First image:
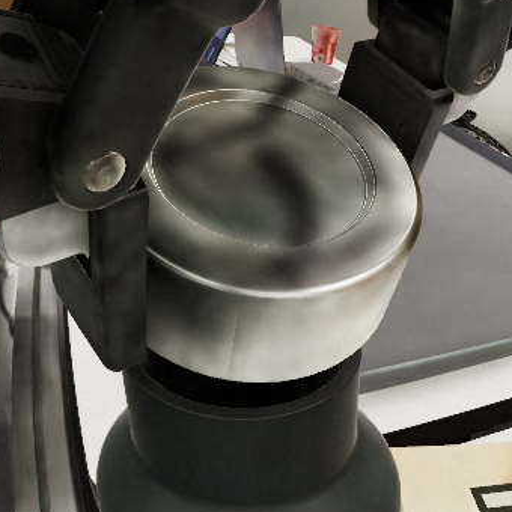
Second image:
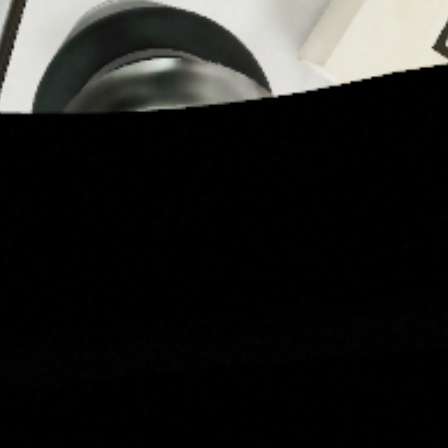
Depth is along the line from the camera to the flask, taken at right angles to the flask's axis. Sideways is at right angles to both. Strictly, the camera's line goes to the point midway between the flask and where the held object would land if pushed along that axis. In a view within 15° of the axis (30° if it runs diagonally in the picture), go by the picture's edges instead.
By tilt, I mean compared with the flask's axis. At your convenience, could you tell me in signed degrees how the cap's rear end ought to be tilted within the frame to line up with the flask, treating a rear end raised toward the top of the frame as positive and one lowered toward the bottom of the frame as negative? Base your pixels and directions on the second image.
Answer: +21°
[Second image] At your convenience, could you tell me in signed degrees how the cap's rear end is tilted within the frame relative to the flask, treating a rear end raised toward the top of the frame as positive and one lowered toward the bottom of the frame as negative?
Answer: -21°
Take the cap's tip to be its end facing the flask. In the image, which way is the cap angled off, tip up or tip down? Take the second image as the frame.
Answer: Tip up
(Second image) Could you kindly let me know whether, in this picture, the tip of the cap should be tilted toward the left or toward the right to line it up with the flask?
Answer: The tip should be tilted toward the left.
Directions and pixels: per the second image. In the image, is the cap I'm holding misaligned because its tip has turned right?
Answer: Yes
